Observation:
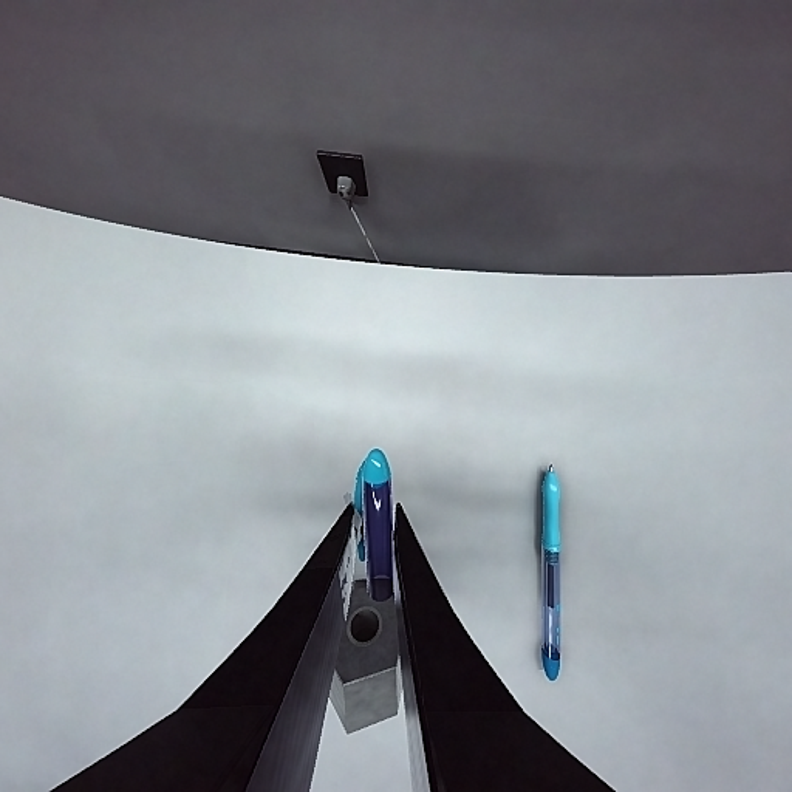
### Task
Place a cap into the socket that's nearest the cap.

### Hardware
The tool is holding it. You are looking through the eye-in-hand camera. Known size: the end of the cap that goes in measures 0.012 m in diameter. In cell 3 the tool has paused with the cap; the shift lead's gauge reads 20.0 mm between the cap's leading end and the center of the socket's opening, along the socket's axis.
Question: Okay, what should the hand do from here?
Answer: Swing the cap's rear end 4 degrees away from the viewer, pivoting on its leading end. Move the cap 7.9 mm to the left. Then push it straight in.
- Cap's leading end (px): x=381, y=587
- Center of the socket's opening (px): x=364, y=625
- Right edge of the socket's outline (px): x=378, y=622
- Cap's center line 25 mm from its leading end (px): x=379, y=541
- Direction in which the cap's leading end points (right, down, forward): [0.01, 0.96, 0.28]
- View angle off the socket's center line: 35 degrees
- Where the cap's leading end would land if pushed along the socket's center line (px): x=382, y=622
